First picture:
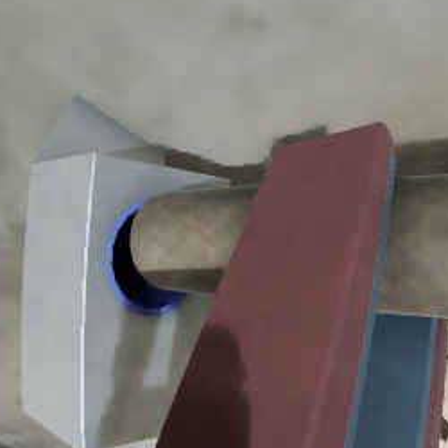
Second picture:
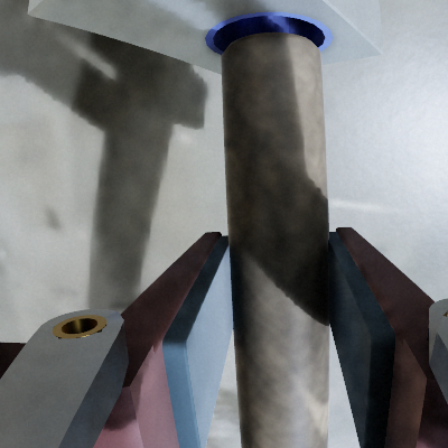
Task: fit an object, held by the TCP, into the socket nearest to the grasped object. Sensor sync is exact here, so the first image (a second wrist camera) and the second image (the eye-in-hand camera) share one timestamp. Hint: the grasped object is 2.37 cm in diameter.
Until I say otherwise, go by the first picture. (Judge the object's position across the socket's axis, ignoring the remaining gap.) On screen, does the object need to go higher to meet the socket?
No

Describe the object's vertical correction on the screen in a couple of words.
Move it down

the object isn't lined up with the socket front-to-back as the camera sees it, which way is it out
back, away from the camera

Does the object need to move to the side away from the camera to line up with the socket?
No

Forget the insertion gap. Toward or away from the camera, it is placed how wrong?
Too far away from the camera
